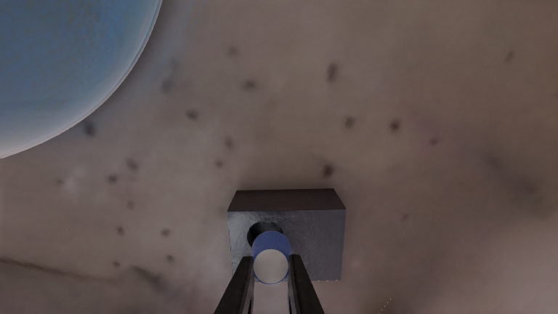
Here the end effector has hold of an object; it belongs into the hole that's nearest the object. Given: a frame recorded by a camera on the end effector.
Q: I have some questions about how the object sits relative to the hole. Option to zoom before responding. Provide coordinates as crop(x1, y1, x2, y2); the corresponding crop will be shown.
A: crop(210, 200, 320, 310)
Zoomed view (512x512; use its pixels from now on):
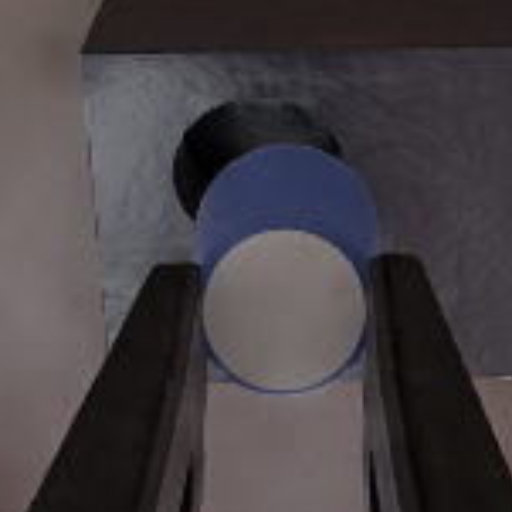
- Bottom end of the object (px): x=286, y=233
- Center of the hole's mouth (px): x=258, y=174
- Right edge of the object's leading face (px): x=378, y=239
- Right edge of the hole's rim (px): x=345, y=179
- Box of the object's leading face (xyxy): [195, 143, 377, 324]
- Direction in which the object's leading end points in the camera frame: [-0.02, -0.02, 1.00]
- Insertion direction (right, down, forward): [0.00, -0.25, 0.97]
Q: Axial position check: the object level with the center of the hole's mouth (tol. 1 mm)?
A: No
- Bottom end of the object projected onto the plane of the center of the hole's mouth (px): x=290, y=159
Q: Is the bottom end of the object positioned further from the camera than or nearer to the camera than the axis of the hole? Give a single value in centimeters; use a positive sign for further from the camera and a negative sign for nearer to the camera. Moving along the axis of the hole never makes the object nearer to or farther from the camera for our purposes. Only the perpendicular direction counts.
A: -0.2
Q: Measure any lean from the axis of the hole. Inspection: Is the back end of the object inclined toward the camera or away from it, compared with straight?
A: The back end is inclined 14° toward the camera.
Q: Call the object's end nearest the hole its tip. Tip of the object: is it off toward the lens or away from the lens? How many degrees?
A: Away from the lens, 14°
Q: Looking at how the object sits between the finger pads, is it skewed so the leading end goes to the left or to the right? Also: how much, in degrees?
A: 0°
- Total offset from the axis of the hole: 0.4 cm
